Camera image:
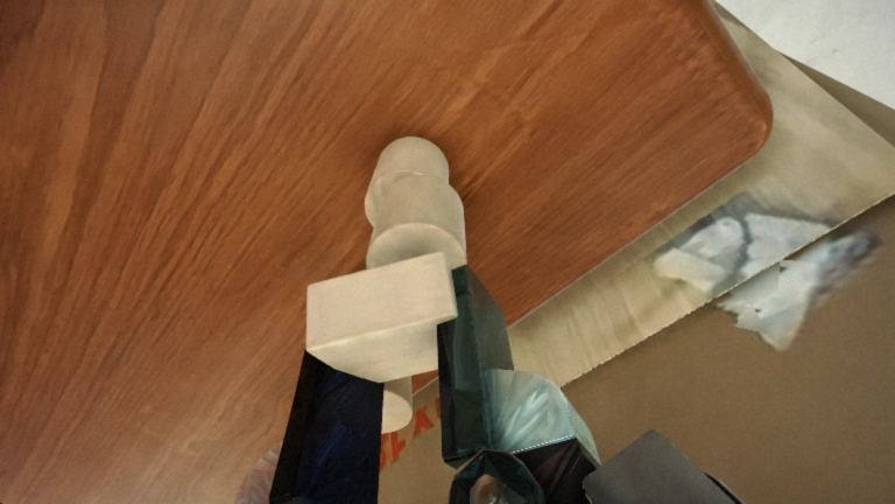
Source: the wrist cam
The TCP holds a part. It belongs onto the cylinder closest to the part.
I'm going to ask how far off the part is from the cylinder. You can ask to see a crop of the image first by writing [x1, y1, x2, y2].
[240, 160, 570, 490]
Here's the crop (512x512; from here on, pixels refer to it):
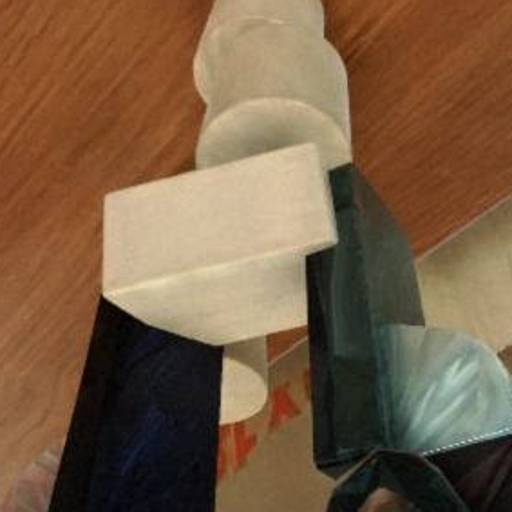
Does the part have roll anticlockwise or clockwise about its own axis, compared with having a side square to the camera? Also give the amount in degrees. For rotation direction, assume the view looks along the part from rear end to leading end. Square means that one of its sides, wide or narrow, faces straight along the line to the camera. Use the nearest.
Anticlockwise, 15 degrees
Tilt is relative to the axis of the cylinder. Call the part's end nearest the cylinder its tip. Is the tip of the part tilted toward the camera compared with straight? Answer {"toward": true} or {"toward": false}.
{"toward": true}
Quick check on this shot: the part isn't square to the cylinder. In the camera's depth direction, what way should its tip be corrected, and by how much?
Away from the camera, 18°
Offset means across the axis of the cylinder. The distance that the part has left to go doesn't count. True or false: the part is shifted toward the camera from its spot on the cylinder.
True
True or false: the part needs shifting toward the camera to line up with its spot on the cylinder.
False
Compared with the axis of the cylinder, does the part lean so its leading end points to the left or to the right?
Left
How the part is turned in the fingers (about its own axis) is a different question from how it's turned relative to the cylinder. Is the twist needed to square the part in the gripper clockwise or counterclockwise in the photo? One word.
counterclockwise
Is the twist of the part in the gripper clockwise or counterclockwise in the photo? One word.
clockwise
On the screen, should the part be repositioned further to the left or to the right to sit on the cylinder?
It should be repositioned further to the right.
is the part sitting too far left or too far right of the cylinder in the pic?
too far left
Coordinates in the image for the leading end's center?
(241, 211)
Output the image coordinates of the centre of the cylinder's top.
(274, 167)
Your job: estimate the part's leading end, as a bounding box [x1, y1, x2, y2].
[101, 136, 352, 267]
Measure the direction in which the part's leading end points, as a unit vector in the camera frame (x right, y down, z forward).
[-0.17, -0.82, 0.54]
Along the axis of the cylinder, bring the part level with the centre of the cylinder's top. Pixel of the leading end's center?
(253, 140)
